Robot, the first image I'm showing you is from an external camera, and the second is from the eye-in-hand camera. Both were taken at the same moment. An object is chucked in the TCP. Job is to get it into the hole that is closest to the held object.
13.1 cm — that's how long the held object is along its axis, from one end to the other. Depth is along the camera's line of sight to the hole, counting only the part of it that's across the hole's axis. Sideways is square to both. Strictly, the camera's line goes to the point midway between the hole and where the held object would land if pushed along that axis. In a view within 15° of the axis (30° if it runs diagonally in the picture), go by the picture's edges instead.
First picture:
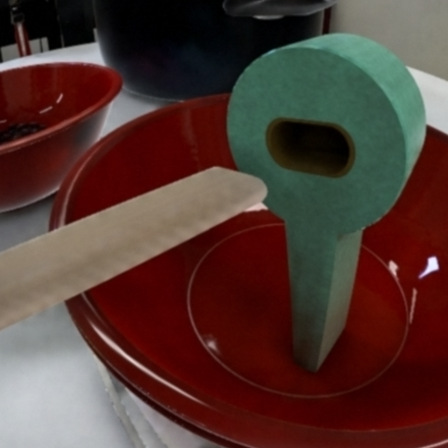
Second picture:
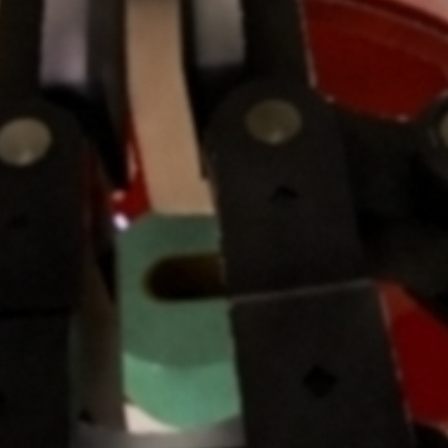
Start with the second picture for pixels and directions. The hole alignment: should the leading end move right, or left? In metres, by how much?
Left, 0.002 m
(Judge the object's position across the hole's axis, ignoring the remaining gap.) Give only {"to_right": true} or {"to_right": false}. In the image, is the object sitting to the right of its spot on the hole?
{"to_right": true}
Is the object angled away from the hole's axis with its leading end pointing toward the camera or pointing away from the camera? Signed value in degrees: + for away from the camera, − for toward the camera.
9
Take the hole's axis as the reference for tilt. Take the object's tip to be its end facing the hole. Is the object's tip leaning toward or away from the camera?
It's leaning away from the camera.
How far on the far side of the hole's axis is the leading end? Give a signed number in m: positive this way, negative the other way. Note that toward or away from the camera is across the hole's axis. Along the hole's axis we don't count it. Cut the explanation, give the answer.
-0.002
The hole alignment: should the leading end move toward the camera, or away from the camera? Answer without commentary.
Away
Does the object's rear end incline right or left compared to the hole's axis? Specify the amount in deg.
Right, 4°
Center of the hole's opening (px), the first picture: (308,147)
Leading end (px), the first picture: (239,182)
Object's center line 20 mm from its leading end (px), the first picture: (146,222)
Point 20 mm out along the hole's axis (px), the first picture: (259,187)
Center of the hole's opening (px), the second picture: (195,277)
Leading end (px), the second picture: (188,206)
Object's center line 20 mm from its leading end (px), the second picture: (177,136)
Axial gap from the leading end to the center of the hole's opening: 0.022 m
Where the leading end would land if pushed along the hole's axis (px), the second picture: (210,281)
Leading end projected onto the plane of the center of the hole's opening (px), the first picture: (296,140)
